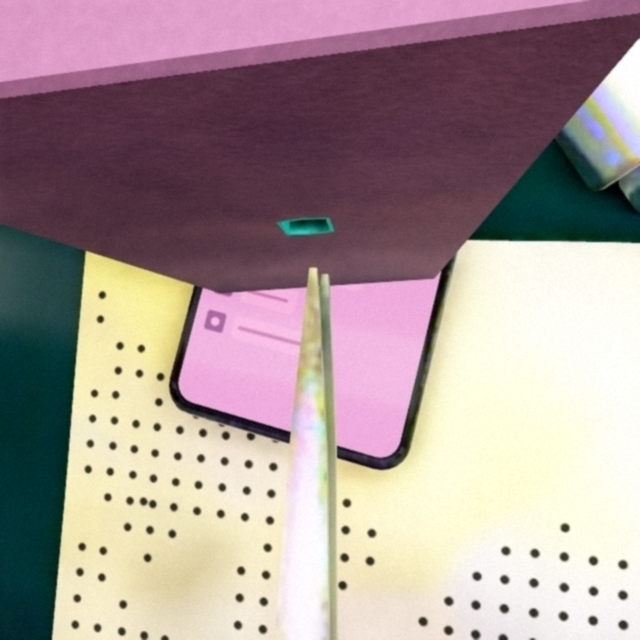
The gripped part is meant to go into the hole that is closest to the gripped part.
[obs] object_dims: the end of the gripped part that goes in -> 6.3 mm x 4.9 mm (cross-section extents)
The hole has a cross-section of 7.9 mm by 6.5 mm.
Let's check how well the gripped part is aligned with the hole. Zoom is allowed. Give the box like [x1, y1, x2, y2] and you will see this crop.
[150, 190, 460, 500]
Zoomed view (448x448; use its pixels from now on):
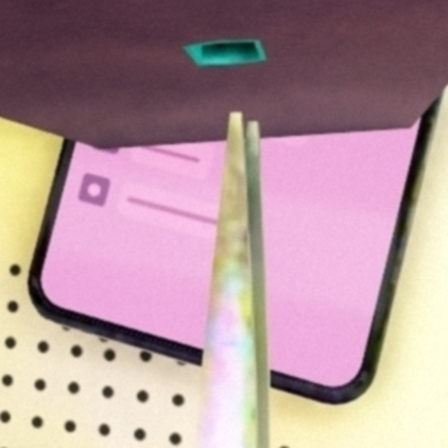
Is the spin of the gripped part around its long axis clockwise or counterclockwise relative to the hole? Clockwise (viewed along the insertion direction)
counterclockwise
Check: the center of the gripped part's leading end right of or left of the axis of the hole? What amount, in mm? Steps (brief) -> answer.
Leading end at [245, 116], hole at [226, 53]
Gap along the axis ≈ 5.6 mm
Pushed straight in, it lands at [242, 68]
Its miss has a component of 15.2 px right
Scale that way ≈ 9.18 px/mm
Offset = 15.2 / 9.18 = 1.7 mm
=> 1.7 mm right
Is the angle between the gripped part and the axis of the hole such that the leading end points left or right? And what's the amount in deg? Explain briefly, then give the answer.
Leading end at [245, 116]
30 mm back along its center line: [234, 385]
If it were straight, that would be at [259, 384]
The difference has a component of 24.3 px left
At about 9.04 px/mm, that's 24.3 / 9.04 = 2.7 mm
Its rear end leans asin(2.7 / 30) = 5° that way, so its leading end points right
=> 5 degrees right
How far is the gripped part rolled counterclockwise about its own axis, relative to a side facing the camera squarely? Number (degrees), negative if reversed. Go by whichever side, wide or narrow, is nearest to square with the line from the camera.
21
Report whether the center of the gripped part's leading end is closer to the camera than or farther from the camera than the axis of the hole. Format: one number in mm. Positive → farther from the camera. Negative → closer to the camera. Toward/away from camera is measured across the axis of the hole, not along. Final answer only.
6.6
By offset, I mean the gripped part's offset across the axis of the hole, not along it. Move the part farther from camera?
No
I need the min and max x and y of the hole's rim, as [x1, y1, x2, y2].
[189, 42, 260, 63]
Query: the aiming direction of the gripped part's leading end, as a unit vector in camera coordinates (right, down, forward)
[0.04, -1.00, 0.07]
